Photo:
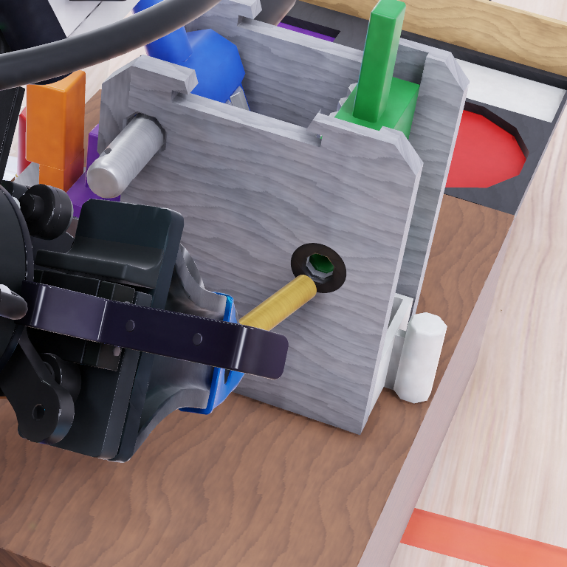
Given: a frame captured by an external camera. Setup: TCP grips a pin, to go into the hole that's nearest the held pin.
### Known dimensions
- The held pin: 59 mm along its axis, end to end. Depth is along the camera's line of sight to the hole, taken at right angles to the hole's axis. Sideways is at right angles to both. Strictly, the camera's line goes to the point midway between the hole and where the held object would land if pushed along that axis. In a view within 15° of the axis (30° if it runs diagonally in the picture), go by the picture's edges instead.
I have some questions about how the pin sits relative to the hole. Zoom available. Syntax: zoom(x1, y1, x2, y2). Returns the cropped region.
zoom(240, 210, 370, 340)
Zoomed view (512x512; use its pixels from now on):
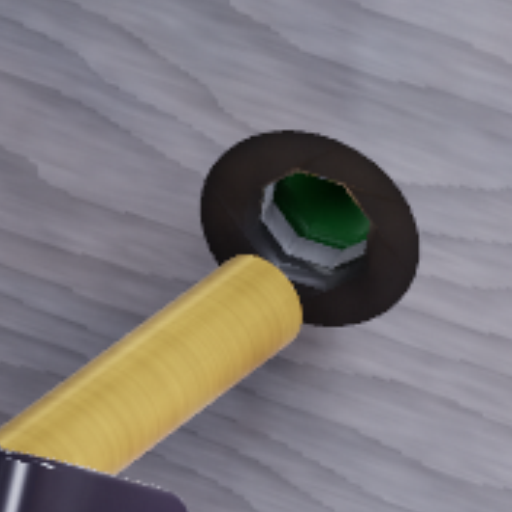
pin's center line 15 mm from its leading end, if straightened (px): (195, 402)
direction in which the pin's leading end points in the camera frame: [0.59, -0.43, 0.68]
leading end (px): (263, 298)
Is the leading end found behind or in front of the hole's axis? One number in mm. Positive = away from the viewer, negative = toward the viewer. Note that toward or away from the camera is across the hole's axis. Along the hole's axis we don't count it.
3.8
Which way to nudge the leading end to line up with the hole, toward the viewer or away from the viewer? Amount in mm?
toward, 3.8 mm
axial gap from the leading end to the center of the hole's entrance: 5.6 mm
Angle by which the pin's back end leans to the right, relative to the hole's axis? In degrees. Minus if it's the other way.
-14.4
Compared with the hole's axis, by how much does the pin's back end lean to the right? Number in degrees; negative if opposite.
-14.4
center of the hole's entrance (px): (310, 228)
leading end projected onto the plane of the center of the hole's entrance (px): (288, 260)
